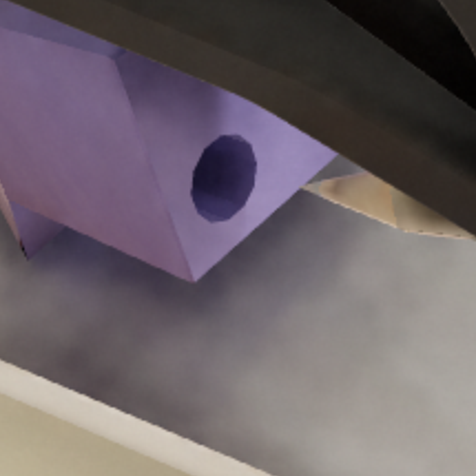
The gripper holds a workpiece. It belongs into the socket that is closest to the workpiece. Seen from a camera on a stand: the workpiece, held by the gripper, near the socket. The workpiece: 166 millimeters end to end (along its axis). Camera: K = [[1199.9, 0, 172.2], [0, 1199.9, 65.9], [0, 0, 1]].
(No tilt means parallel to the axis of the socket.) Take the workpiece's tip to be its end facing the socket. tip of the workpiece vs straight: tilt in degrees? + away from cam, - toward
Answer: +3°
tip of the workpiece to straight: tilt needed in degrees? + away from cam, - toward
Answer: -3°
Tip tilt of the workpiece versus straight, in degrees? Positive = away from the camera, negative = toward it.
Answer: +3°
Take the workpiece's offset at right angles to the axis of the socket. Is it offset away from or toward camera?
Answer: Away
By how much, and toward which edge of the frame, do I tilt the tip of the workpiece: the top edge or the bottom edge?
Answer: 10° toward the top edge
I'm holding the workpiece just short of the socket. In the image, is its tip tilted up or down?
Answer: Down
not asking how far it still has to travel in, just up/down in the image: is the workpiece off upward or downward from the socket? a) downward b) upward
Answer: b
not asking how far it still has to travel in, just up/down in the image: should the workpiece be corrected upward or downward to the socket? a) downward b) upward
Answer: a
